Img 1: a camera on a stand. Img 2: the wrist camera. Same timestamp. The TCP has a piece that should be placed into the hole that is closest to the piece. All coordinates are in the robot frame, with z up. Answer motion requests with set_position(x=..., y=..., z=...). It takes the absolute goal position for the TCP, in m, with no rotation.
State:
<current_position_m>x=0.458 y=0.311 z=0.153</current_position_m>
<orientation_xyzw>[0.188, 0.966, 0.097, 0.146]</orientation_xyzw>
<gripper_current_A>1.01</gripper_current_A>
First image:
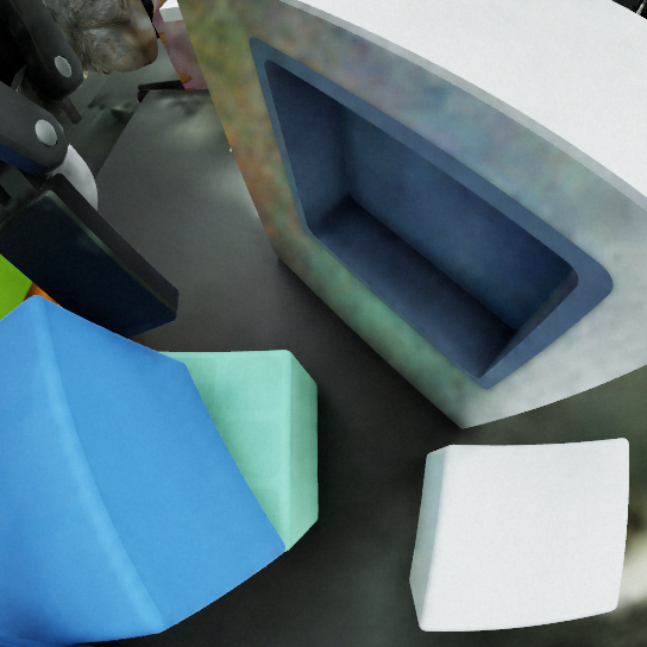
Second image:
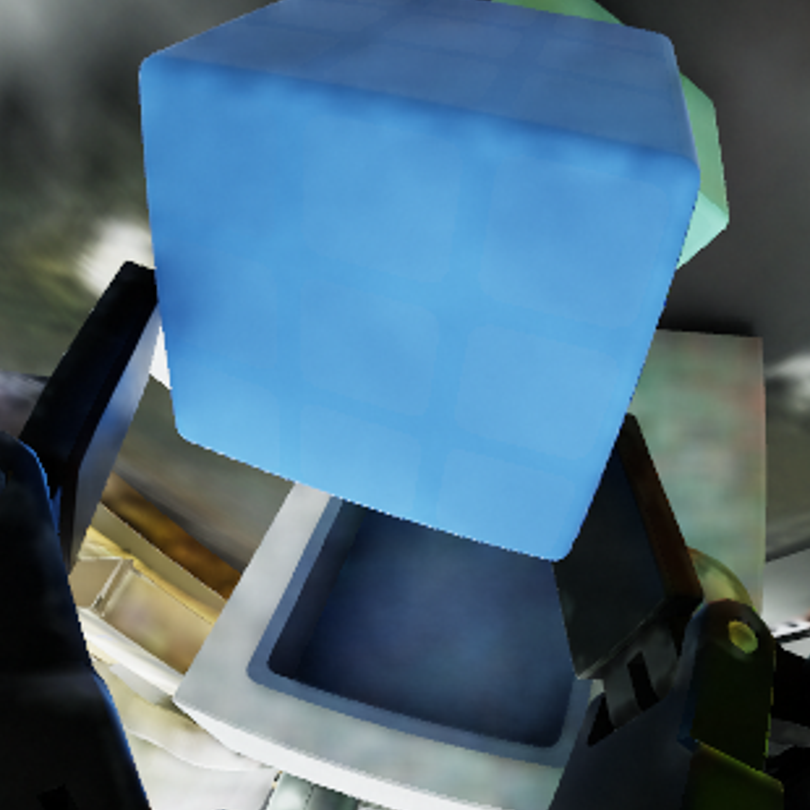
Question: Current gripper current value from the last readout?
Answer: 1.01 A

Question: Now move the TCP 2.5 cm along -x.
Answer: set_position(x=0.433, y=0.311, z=0.153)
